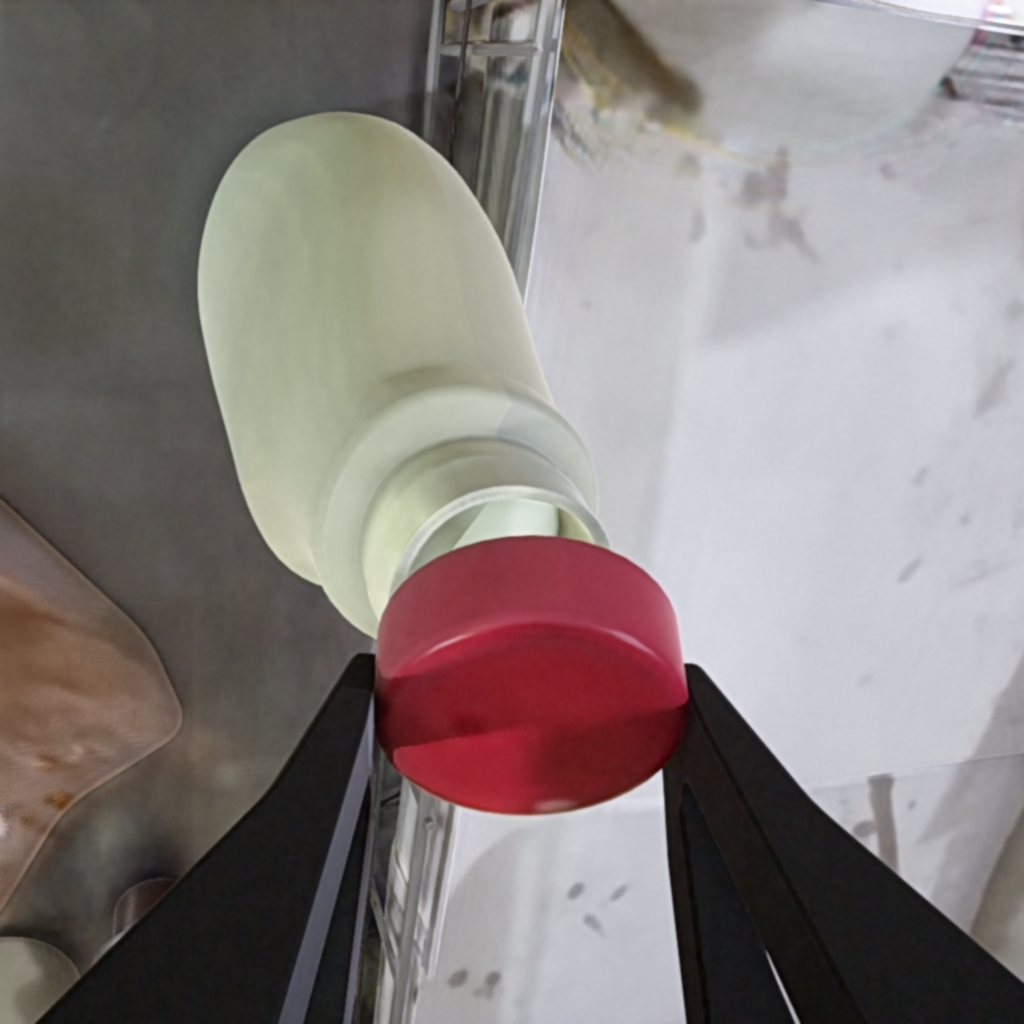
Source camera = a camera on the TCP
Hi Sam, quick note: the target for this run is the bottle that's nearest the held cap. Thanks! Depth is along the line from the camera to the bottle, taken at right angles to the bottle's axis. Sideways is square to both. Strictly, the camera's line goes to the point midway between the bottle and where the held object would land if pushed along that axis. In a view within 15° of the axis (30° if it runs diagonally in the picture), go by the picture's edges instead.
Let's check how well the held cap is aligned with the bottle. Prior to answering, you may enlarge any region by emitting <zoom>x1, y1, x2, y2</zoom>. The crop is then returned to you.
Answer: <zoom>160, 400, 700, 940</zoom>
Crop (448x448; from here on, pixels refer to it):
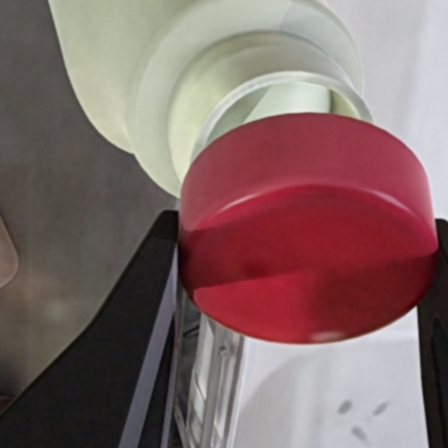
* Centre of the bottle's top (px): (284, 161)
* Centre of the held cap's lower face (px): (305, 202)
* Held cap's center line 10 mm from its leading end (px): (307, 254)
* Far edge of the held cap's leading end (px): (354, 271)
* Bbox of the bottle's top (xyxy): [187, 70, 376, 244]
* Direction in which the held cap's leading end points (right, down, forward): [-0.02, -0.66, 0.75]
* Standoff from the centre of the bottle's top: 13.5 mm
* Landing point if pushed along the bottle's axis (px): (279, 160)
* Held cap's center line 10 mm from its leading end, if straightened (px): (326, 238)
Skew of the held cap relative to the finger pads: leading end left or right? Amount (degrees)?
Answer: 0.1 degrees left
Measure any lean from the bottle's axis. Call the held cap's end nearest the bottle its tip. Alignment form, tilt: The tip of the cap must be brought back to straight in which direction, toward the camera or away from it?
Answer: The tip must be brought back 7.5° away from the camera.
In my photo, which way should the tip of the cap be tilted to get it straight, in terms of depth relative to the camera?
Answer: Away from the camera
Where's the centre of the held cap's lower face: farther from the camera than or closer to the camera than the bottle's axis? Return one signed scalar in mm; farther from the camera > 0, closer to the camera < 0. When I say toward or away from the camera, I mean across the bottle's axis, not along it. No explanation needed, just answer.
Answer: -0.6
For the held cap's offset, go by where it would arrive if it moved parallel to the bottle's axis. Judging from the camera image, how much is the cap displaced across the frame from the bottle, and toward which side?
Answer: 0.7 mm toward the left
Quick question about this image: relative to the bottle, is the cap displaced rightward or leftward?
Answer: It's displaced leftward.
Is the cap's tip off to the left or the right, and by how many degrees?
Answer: The right, 21.6°
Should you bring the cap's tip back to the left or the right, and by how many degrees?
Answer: The left, 21.6°
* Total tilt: 22.8 degrees
